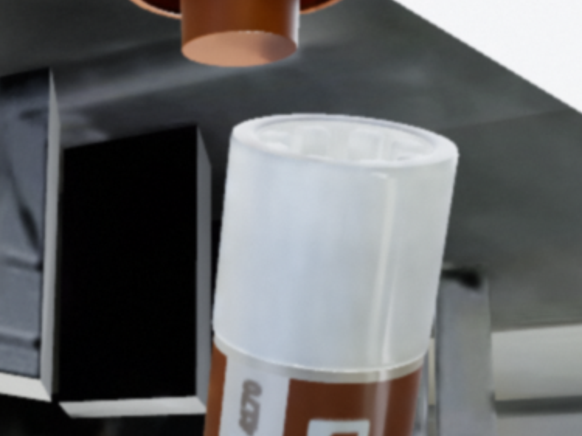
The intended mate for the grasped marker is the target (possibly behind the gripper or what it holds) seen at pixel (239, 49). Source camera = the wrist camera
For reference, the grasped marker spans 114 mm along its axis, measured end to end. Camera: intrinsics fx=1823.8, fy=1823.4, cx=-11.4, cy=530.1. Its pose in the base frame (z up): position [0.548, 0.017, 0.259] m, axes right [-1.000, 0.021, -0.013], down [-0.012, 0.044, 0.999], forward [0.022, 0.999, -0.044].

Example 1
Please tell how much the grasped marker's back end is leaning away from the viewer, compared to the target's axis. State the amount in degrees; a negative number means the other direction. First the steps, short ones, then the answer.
If it were straight, the grasped marker would be seen about 75° from end-on
It's seen about 102° from end-on
Its back end leans 102 - 75 = 27° away from the viewer, so its leading end points toward the viewer
Answer: 27

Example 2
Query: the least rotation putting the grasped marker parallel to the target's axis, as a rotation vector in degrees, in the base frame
[28, -2, 0]

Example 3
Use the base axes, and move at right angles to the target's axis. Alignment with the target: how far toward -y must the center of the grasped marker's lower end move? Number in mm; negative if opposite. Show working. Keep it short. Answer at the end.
Move to the right ≈ -8.3 mm, along [-0.99, -0.14, 0.00]
Move away from the viewer ≈ -0.1 mm, along [-0.14, 0.99, 0.00]
y: -8.3 × -0.14 + -0.1 × 0.99 = 1.1 mm
Answer: -1.1

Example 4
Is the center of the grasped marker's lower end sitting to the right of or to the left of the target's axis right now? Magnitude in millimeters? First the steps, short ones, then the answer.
Leading end at (344, 138), target at (239, 49)
Gap along the axis ≈ 7.4 mm
Pushed straight on, it lands at (344, 46)
Its miss has a component of 105.3 px to the right
Scale that way ≈ 12.71 px/mm
Offset = 105.3 / 12.71 = 8.3 mm
Answer: right, 8.3 mm

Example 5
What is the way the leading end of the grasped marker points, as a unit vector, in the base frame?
[-0.04, -0.46, -0.88]

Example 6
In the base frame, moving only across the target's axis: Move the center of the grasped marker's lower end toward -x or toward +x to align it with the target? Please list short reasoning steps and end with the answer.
Move to the right ≈ -8.3 mm, along [-0.99, -0.14, 0.00]
Move away from the viewer ≈ -0.1 mm, along [-0.14, 0.99, 0.00]
x: -8.3 × -0.99 + -0.1 × -0.14 = 8.2 mm
Answer: +x

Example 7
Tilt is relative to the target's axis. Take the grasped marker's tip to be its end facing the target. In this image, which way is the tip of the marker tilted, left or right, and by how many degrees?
Right, 6 degrees
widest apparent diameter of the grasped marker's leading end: 228 px
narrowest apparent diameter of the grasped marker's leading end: 49 px
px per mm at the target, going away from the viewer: 3.8
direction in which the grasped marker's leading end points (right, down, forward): [0.04, -0.90, -0.43]
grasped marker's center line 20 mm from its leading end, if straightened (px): (343, 389)
